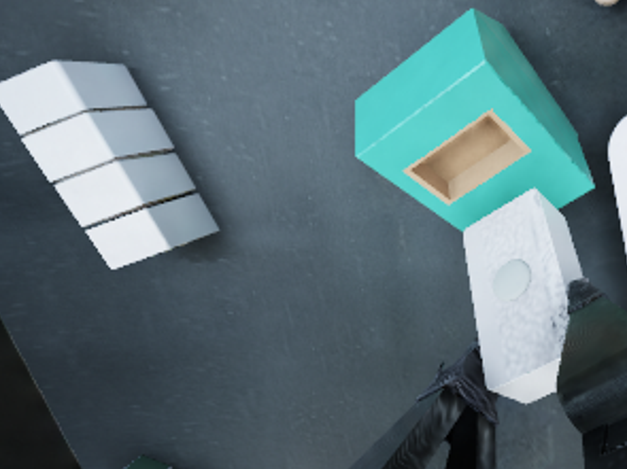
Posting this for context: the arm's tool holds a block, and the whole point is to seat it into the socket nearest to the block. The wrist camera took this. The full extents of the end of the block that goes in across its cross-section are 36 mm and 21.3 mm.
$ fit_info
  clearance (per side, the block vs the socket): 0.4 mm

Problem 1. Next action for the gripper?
Move the block 12.5 mm to the left and 26.3 mm toward the viewer. Then guide it straight in.

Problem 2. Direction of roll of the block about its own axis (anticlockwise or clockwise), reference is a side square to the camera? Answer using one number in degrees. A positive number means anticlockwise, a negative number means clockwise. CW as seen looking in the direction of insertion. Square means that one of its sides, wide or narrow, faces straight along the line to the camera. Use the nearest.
+26

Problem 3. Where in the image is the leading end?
x=513, y=221

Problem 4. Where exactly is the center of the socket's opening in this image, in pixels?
x=468, y=160

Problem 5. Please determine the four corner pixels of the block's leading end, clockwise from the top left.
x=462, y=229, x=535, y=186, x=563, y=213, x=494, y=252

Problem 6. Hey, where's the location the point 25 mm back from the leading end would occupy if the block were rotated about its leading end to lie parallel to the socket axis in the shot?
x=524, y=270

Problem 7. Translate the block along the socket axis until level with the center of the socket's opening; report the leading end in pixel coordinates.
x=509, y=202
